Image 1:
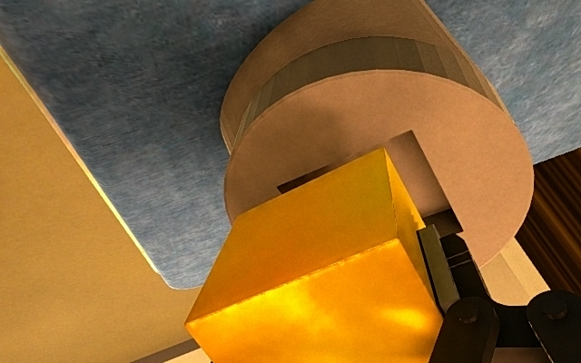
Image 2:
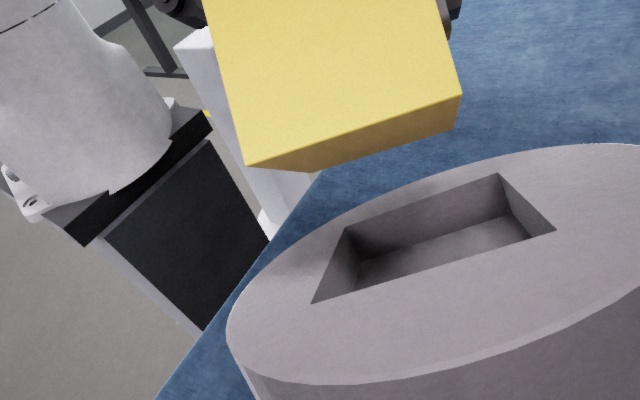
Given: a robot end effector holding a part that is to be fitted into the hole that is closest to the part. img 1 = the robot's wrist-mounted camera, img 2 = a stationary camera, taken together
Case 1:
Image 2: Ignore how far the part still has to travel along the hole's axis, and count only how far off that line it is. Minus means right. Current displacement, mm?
6.4 mm

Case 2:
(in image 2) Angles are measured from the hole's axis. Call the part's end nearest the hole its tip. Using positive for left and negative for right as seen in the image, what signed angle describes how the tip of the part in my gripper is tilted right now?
7°

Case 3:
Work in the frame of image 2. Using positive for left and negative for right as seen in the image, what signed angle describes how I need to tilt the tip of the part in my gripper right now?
-7°

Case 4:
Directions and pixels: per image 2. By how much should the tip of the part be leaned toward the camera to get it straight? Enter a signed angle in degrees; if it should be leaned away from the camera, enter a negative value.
-14°

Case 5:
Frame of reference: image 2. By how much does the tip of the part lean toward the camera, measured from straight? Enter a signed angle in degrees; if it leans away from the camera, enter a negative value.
14°

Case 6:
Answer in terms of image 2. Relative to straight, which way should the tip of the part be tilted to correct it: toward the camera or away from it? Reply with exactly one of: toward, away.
away

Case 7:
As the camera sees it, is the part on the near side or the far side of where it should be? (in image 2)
the far side

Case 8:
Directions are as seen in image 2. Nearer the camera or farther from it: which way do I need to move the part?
Nearer the camera.
